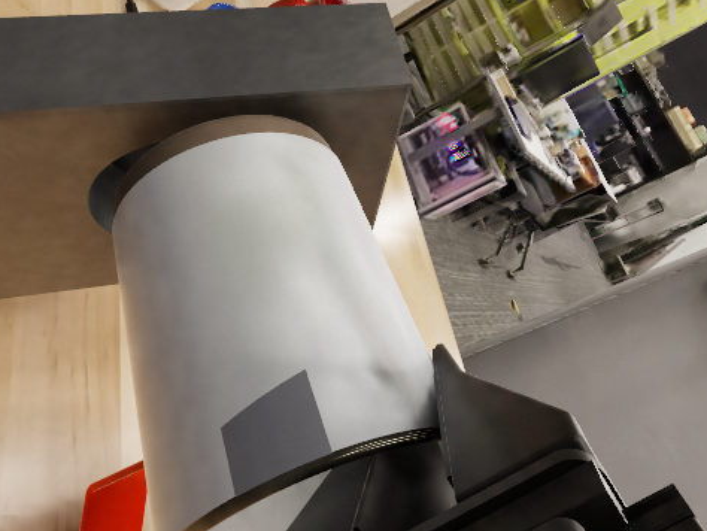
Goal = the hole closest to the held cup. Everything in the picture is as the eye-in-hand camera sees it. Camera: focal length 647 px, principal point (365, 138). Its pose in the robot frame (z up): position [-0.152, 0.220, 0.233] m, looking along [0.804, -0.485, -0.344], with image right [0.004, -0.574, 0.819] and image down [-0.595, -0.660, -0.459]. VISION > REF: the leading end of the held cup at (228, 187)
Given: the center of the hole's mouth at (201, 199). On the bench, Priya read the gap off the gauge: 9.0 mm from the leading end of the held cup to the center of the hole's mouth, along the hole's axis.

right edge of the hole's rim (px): (305, 189)
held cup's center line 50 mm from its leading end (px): (270, 329)
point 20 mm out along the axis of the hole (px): (204, 251)
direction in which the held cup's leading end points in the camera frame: [-0.36, -0.72, 0.60]
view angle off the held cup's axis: 53°
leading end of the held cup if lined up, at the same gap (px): (202, 222)
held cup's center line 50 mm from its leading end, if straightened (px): (242, 341)
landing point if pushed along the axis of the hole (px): (225, 164)

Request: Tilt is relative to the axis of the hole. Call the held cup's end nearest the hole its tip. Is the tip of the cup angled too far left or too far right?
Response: Too far left

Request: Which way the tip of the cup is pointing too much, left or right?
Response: It points too much to the left.

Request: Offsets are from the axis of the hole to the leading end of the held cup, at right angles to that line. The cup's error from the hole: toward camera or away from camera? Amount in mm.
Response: Toward camera, 19.6 mm.

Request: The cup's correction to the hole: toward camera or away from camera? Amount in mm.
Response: Away from camera, 19.6 mm.

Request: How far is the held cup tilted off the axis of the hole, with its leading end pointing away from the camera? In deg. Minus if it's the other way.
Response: 5

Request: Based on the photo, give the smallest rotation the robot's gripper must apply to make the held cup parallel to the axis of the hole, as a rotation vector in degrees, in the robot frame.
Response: [3, -9, -2]

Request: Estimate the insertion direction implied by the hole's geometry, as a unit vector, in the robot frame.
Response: [0.94, 0.35, 0.00]

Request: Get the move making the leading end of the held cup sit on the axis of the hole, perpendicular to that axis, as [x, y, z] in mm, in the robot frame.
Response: [3.1, -8.2, -19.6]
